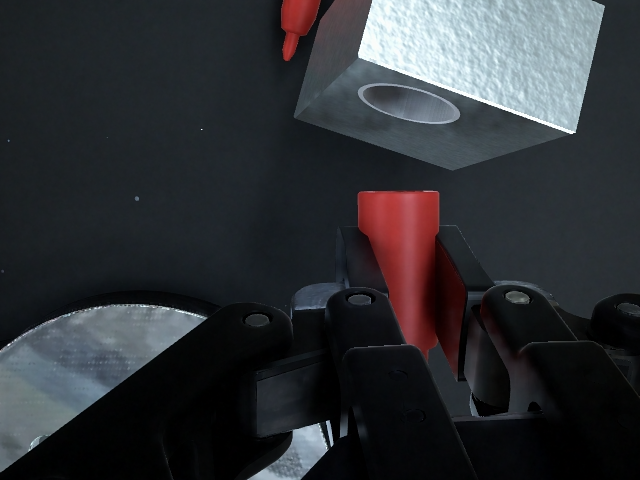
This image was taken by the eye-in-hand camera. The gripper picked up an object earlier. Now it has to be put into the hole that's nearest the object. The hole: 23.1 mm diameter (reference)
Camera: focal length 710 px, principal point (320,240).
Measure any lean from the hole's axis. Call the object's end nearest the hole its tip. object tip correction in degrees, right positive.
15
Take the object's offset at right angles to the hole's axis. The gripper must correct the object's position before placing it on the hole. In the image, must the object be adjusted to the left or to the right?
To the left
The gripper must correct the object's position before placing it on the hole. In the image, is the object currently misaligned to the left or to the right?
To the right
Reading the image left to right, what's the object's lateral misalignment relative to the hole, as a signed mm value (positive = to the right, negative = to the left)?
+2.9 mm
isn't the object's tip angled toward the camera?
yes
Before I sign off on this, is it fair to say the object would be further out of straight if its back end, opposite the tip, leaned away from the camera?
Yes
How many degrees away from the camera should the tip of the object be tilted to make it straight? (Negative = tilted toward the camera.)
12°
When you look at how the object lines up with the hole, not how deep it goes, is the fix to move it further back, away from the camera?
Yes
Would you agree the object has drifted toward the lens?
Yes
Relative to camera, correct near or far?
Far
